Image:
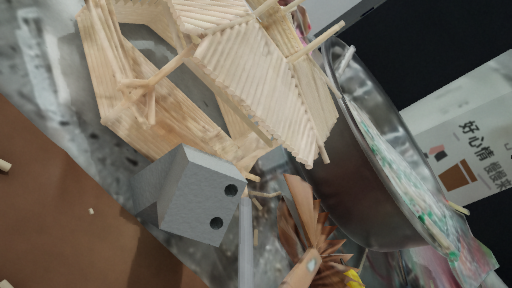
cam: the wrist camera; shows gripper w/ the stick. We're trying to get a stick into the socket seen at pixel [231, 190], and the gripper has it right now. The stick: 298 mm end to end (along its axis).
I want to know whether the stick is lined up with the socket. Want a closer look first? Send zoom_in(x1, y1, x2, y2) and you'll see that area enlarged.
zoom_in(200, 160, 300, 260)
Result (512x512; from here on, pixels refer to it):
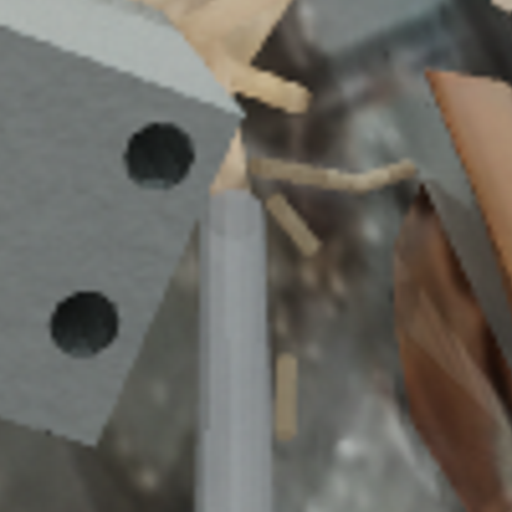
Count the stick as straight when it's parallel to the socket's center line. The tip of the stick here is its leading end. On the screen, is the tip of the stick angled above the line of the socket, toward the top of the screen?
Yes
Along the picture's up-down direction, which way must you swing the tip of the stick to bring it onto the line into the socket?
Downward
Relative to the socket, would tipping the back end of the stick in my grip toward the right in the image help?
Yes
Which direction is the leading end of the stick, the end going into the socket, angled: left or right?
right
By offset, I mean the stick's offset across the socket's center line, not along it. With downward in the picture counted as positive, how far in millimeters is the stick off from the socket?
+6.9 mm
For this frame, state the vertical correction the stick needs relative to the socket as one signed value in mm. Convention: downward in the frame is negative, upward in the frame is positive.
+6.9 mm
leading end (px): (232, 214)
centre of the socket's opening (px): (159, 156)
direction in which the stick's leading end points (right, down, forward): [-0.03, -0.46, 0.89]
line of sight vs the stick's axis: 34.9°
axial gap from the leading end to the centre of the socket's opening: 1.3 mm
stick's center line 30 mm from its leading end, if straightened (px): (302, 318)
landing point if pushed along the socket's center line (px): (230, 210)
